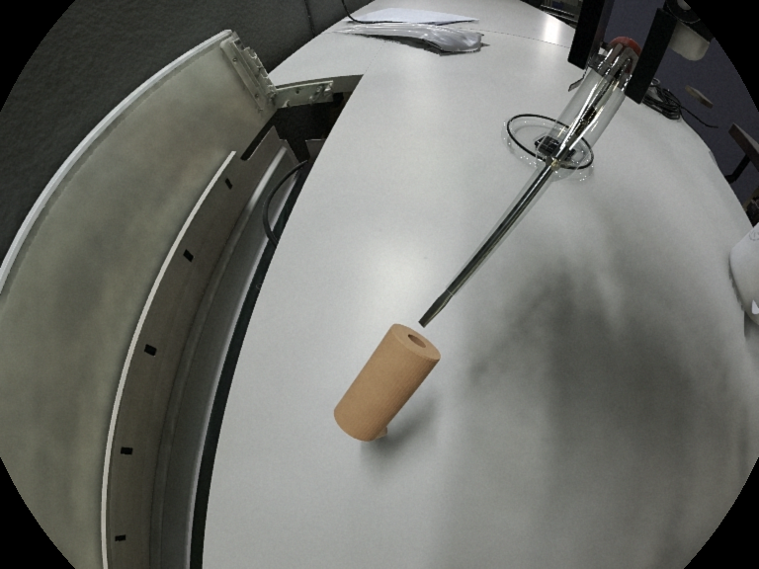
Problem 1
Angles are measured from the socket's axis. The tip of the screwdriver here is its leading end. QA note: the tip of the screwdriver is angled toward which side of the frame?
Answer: Left

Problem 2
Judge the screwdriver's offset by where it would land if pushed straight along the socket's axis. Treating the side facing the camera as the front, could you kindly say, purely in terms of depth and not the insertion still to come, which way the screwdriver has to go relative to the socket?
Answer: Toward the front

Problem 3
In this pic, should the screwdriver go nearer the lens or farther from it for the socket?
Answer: Nearer

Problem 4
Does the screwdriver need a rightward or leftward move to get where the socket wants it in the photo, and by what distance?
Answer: Rightward, 2 mm

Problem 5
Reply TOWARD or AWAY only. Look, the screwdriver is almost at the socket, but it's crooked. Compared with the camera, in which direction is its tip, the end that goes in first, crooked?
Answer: AWAY

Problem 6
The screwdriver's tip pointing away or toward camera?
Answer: away
